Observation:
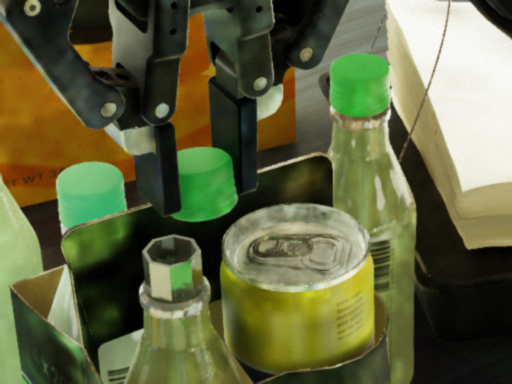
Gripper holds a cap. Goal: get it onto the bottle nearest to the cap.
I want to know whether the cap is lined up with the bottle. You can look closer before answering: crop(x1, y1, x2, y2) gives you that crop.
crop(80, 130, 300, 350)
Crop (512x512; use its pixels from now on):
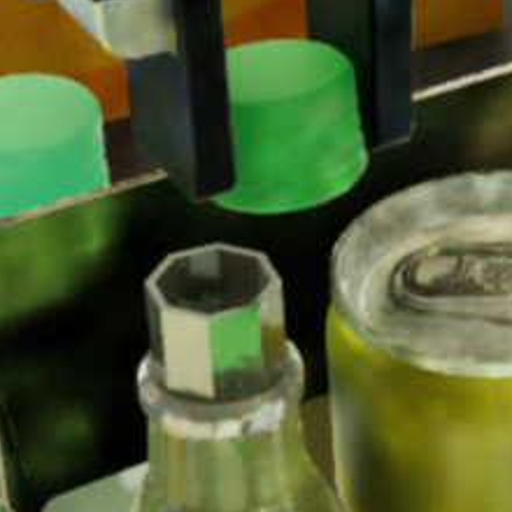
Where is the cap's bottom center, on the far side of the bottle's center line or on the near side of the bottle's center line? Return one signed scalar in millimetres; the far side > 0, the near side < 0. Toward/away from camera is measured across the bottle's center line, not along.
3.0
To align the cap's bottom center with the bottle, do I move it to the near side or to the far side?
near side
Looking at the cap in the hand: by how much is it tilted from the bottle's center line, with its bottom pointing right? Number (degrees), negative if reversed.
3
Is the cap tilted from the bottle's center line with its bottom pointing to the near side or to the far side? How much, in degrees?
8° to the near side
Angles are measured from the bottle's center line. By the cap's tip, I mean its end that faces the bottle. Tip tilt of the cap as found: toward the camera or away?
As found, the tip is tilted 8° toward the camera.
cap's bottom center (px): [282, 180]
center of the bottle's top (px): [212, 281]
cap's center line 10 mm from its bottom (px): [274, 120]
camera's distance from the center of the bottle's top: 58.7 cm
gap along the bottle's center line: 15.2 mm
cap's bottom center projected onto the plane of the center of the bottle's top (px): [288, 264]
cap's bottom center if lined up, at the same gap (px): [205, 197]
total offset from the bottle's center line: 12.1 mm
